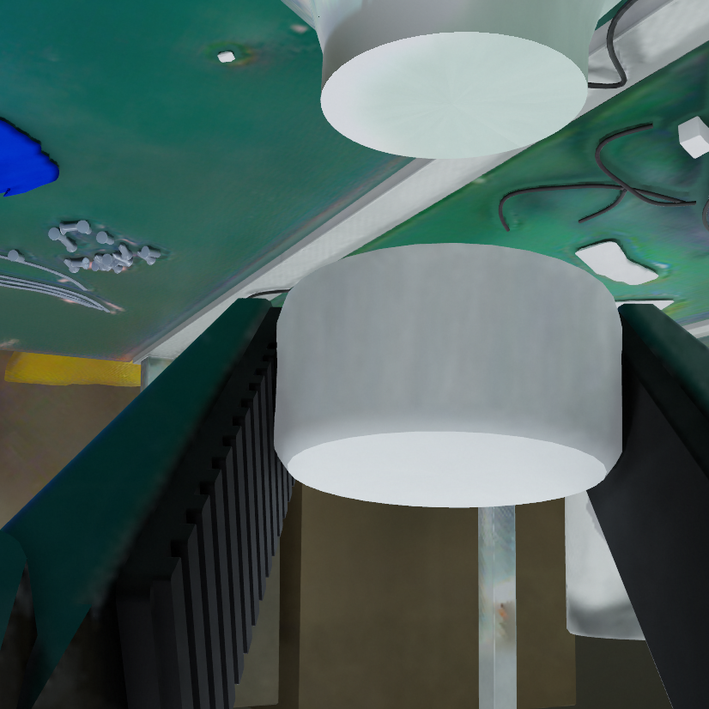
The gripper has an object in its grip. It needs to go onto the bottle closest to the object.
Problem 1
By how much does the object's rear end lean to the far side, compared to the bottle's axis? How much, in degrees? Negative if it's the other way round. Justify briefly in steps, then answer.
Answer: If it were straight, the object would be seen about 76° from end-on
It's seen about 67° from end-on
Its rear end leans 76 - 67 = 9° to the near side, so its leading end points to the far side
Final answer: -9
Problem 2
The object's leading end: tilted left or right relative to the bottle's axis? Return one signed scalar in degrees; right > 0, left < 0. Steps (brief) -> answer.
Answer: Leading end at [446, 320]
10 mm back along its center line: [445, 410]
If it were straight, that would be at [446, 413]
The difference has a component of 1.3 px left
At about 9.58 px/mm, that's 1.3 / 9.58 = 0.1 mm
Its rear end leans asin(0.1 / 10) = 1° that way, so its leading end points right
Final answer: 1
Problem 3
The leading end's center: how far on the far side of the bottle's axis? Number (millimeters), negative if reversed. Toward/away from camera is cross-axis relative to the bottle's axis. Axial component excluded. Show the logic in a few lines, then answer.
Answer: Leading end at [446, 320], bottle at [452, 104]
Gap along the axis ≈ 26.1 mm
Pushed straight on, it lands at [445, 88]
Its miss has a component of 15.9 px to the near side
Scale that way ≈ 4.28 px/mm
Offset = 15.9 / 4.28 = 3.7 mm
Final answer: -3.7
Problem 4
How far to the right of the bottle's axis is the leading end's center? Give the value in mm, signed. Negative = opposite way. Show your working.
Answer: Leading end at [446, 320], bottle at [452, 104]
Gap along the axis ≈ 26.1 mm
Pushed straight on, it lands at [445, 88]
Its miss has a component of 6.4 px left
Scale that way ≈ 8.98 px/mm
Offset = 6.4 / 8.98 = 0.7 mm
Final answer: -0.7
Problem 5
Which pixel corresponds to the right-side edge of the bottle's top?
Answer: [587, 99]
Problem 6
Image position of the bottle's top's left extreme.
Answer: [320, 109]
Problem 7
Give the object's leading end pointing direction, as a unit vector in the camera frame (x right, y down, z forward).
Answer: [0.04, -0.96, 0.27]
